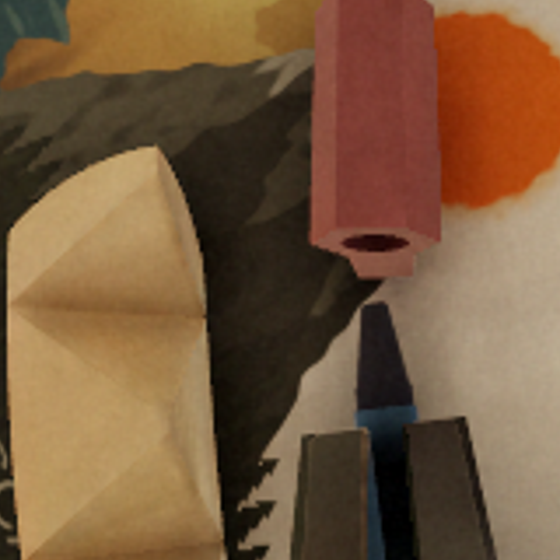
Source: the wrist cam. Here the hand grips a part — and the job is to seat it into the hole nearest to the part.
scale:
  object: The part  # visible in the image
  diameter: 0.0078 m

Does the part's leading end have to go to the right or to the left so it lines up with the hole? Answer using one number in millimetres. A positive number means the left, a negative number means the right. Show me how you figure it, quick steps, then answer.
Leading end at [374, 303], hole at [375, 243]
Gap along the axis ≈ 8.1 mm
Pushed straight in, it lands at [374, 240]
Its miss has a component of 1.1 px to the left
Scale that way ≈ 7.88 px/mm
Offset = 1.1 / 7.88 = 0.1 mm
Final answer: -0.1
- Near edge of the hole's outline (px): [375, 234]
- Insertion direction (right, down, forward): [0.01, -0.98, 0.20]
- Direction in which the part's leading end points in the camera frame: [-0.10, -0.98, 0.19]
